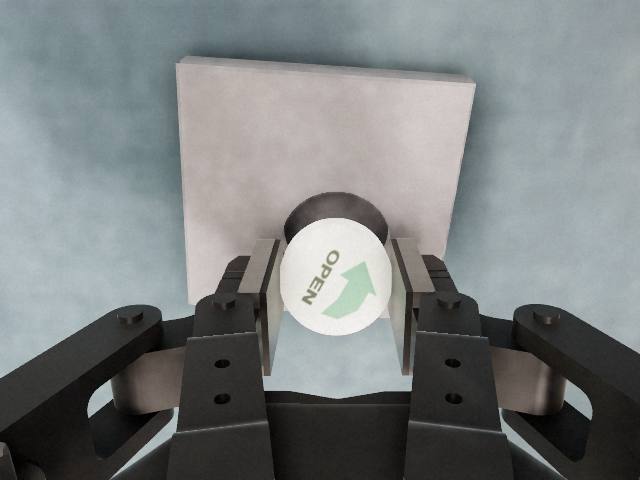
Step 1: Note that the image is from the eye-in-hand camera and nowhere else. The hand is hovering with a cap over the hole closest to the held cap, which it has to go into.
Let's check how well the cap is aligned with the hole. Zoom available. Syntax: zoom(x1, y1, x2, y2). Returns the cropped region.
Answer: zoom(180, 130, 420, 370)
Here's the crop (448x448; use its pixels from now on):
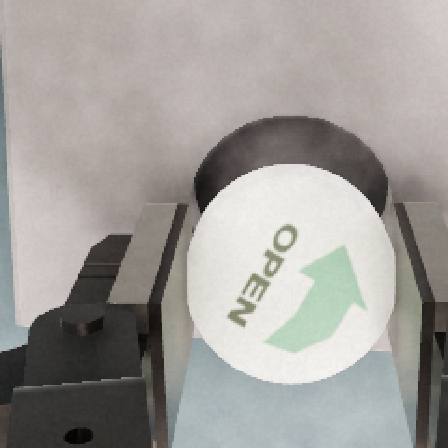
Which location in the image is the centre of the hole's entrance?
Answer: [290, 209]
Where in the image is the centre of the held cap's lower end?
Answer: [290, 263]
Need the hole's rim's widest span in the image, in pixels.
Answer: 202 px
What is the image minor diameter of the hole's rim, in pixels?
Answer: 179 px
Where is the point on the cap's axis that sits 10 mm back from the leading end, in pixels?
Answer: [290, 276]
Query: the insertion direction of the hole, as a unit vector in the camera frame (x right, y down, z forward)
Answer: [0.03, -0.45, 0.89]
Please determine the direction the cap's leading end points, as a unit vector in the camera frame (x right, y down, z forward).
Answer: [0.02, -0.14, 0.99]
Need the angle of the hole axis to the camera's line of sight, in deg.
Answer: 27°
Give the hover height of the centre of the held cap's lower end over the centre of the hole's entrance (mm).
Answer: 7.0 mm
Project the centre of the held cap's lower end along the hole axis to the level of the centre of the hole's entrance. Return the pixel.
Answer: [290, 242]
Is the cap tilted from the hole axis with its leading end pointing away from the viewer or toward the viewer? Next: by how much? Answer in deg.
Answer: Away, 19°
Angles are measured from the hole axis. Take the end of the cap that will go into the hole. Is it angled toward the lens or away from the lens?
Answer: Away from the lens
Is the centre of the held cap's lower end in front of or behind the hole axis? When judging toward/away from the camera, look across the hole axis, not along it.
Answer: Behind
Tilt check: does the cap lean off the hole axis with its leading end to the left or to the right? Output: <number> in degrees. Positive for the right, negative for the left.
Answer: 0
